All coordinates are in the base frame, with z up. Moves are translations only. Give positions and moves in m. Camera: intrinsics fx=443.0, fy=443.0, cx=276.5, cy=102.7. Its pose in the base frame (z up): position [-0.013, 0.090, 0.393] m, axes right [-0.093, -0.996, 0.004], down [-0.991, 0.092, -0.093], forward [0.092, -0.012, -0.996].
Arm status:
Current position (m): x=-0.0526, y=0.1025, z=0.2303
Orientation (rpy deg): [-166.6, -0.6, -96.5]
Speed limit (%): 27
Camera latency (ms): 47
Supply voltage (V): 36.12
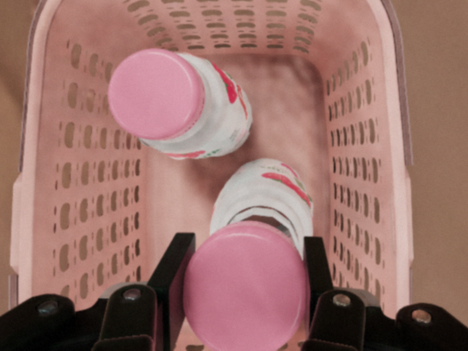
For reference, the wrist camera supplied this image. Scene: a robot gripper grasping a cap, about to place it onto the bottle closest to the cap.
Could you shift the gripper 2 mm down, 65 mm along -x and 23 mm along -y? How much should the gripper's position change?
x=-0.0650, y=-0.0230, z=-0.0020
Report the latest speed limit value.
27%
